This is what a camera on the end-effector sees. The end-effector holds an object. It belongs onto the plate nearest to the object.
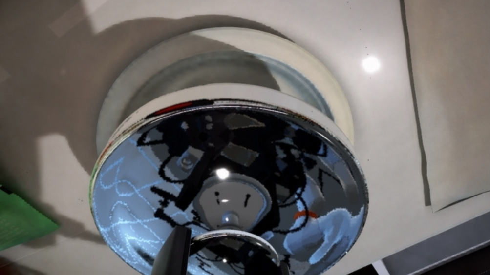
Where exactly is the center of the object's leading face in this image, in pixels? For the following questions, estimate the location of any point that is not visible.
x=231, y=199
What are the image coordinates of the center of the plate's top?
x=228, y=163
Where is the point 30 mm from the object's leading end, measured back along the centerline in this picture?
x=228, y=250
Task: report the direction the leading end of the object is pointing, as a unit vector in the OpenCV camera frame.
[-0.01, -0.54, 0.84]
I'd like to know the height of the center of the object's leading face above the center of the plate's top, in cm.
3.02 cm
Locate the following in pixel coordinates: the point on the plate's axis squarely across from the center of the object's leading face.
x=229, y=196
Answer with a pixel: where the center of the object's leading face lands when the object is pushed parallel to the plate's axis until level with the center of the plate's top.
x=231, y=166
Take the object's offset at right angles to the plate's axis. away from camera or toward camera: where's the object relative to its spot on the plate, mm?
away from camera, 2.4 mm
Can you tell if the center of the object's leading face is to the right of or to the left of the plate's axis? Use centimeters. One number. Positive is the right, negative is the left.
0.12
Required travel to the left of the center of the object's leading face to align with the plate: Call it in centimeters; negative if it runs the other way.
0.12
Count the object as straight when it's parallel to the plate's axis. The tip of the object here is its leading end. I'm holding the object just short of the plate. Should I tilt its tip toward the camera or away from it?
Away from the camera.
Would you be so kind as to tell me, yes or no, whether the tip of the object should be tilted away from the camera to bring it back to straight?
Yes
